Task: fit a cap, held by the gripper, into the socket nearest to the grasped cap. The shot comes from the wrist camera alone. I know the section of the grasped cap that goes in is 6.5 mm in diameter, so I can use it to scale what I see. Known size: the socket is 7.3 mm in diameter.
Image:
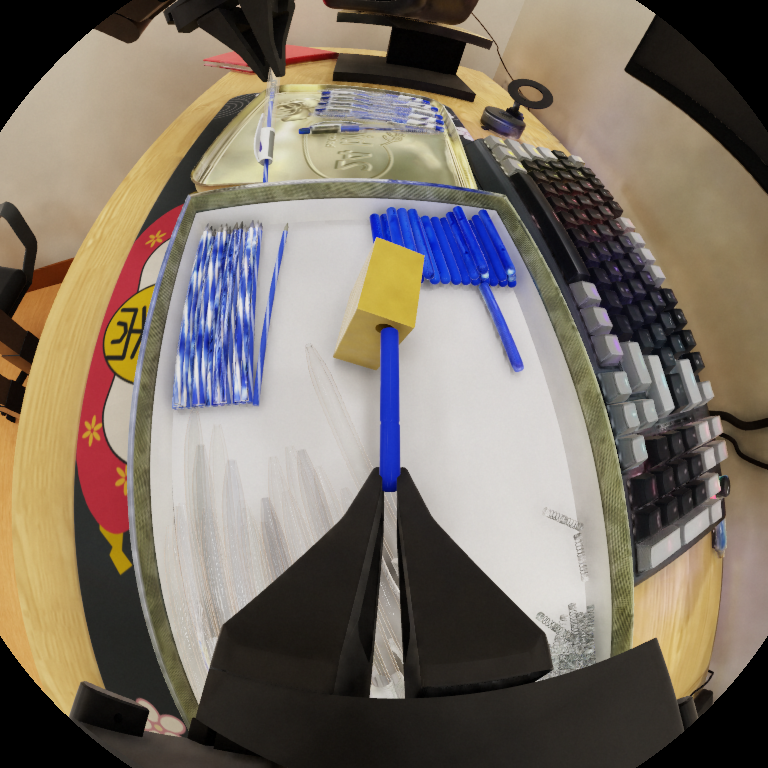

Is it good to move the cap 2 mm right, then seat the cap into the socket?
Not yet. That move goes the wrong way. Swing the cap's tail end 10° left and 2° to the near side, pivoting on its leading end. Move the cap 2 mm left. Then push it straight in.
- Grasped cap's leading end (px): (389, 331)
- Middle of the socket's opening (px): (385, 329)
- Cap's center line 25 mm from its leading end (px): (389, 397)
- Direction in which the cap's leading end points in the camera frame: [0.00, -0.94, 0.34]
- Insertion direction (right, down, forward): [0.16, -0.91, 0.38]

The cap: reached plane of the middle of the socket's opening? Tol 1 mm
Yes
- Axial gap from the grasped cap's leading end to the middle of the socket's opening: 1 mm
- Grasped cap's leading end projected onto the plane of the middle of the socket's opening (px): (389, 330)
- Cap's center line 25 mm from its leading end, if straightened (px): (377, 395)
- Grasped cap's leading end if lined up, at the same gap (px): (384, 330)
